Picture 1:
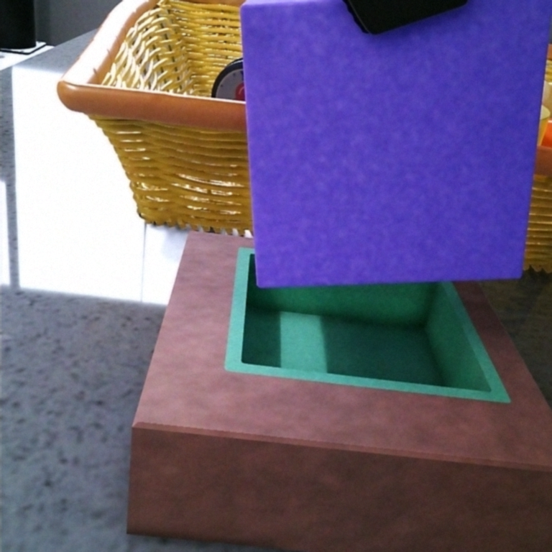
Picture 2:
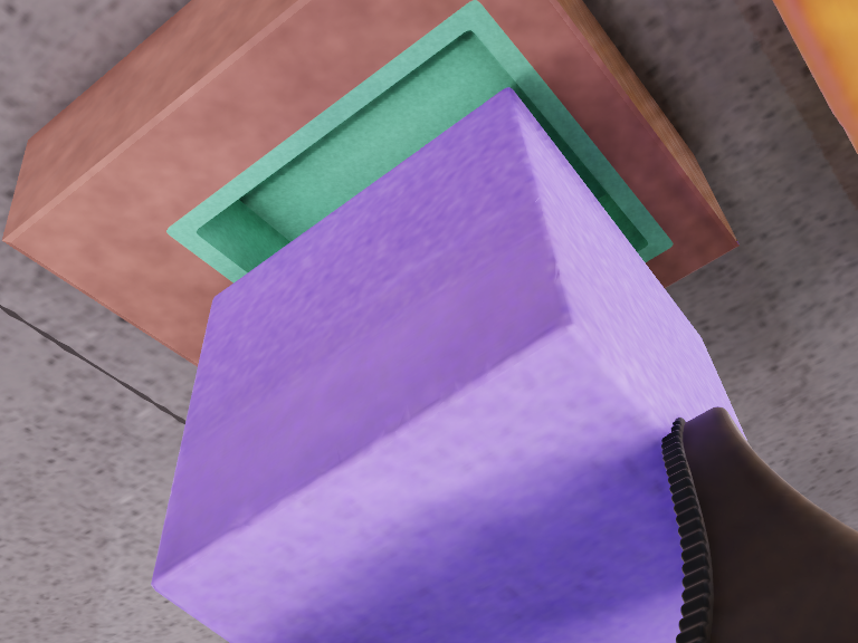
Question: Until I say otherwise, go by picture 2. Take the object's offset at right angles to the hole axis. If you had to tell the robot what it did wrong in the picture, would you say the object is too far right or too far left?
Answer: I'd say it's too far right.

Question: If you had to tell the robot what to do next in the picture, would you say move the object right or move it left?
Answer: I'd say move it left.

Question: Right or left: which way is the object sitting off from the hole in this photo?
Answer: right

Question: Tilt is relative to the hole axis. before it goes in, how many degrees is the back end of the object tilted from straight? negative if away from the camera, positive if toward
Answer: +11°

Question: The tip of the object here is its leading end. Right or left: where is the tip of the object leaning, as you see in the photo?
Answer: right

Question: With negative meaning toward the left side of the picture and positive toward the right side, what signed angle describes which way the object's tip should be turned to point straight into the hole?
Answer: -2°
